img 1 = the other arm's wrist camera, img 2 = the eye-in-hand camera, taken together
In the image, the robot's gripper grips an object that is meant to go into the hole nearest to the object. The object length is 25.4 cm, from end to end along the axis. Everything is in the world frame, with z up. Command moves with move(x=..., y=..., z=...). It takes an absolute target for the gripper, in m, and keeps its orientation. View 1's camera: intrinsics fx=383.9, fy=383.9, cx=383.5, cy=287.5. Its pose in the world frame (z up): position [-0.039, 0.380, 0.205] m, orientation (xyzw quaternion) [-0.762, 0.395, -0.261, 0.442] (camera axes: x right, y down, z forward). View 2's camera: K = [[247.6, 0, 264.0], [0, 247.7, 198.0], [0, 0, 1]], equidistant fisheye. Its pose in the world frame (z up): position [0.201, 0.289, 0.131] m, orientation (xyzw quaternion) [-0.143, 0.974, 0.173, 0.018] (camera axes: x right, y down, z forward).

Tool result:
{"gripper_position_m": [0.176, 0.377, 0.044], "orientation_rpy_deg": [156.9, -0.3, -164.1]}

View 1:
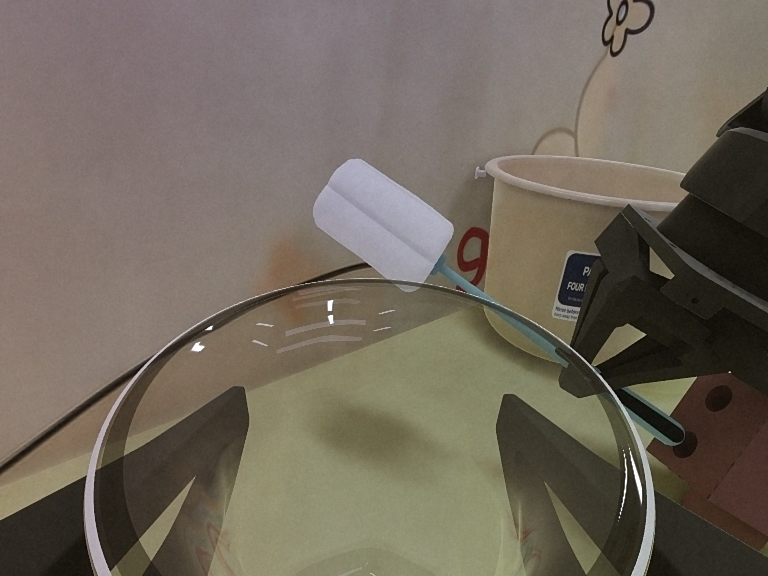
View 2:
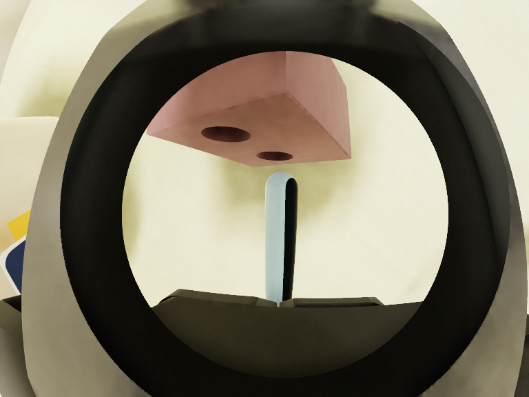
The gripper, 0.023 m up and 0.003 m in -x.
move(x=0.173, y=0.377, z=0.067)

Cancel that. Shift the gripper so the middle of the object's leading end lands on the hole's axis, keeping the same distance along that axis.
move(x=0.179, y=0.379, z=0.041)
